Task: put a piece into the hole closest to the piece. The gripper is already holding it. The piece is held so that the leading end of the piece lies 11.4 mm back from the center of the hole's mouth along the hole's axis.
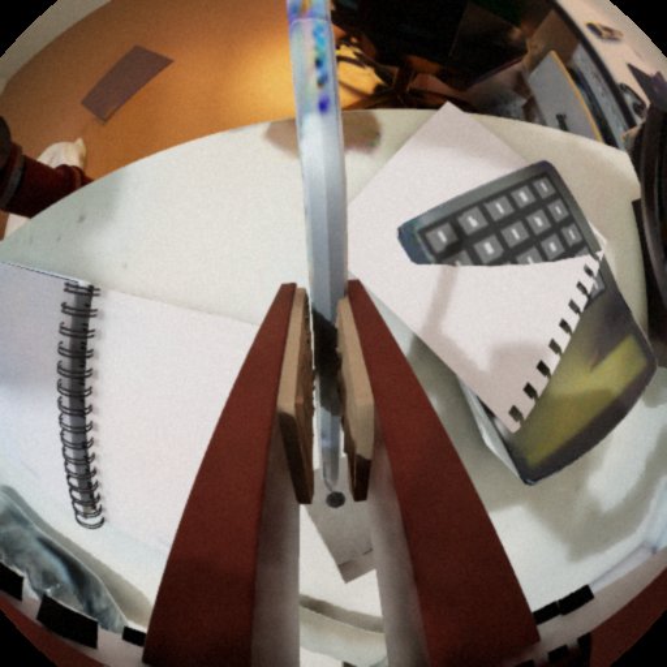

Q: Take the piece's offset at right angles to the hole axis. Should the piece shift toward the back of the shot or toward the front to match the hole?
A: Toward the back
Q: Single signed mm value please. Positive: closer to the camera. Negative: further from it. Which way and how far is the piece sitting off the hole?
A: 2.7
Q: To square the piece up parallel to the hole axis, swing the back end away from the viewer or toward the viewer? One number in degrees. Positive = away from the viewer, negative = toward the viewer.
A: 10
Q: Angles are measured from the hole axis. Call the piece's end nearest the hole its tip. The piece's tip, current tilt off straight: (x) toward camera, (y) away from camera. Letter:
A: y
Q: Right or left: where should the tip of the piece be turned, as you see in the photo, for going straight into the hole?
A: right
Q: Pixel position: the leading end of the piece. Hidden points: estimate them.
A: [331, 491]
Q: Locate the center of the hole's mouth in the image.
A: [335, 499]
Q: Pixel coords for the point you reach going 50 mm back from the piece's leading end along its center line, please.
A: [326, 415]
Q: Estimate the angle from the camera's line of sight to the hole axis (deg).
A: 33°
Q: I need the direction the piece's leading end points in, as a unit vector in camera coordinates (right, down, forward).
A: [0.03, 0.83, 0.56]
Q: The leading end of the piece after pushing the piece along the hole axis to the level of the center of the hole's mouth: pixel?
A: [335, 504]
